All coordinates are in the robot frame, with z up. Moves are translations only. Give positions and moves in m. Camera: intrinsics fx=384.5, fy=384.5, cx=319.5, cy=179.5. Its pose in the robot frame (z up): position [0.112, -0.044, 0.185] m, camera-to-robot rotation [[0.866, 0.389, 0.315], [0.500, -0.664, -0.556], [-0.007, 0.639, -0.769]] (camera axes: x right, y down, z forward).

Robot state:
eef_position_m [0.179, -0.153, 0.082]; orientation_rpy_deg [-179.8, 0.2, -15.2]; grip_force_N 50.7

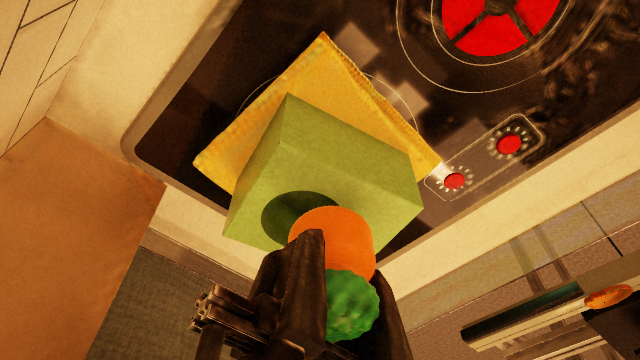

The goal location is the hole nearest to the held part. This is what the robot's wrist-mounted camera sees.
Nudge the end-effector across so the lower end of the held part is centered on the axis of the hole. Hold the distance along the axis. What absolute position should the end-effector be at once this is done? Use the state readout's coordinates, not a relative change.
[0.171, -0.164, 0.082]

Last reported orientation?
[-179.8, 0.2, -15.2]

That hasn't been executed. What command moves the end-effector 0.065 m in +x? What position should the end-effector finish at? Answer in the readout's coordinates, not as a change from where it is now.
[0.244, -0.153, 0.082]
